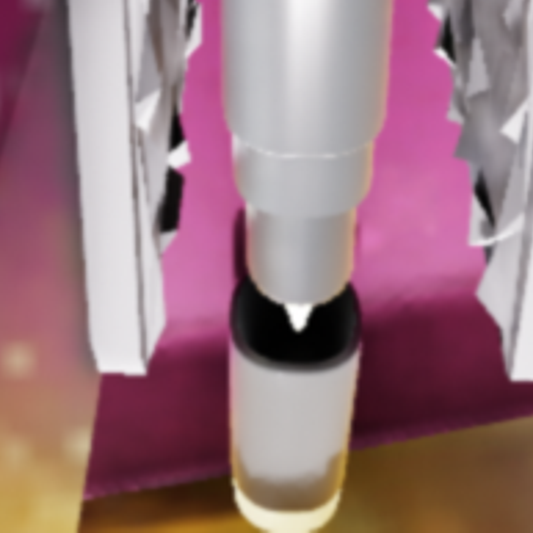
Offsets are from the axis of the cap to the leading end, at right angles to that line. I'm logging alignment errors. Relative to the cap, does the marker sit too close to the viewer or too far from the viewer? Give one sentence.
It sits too close to the viewer.
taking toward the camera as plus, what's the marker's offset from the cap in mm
+2 mm
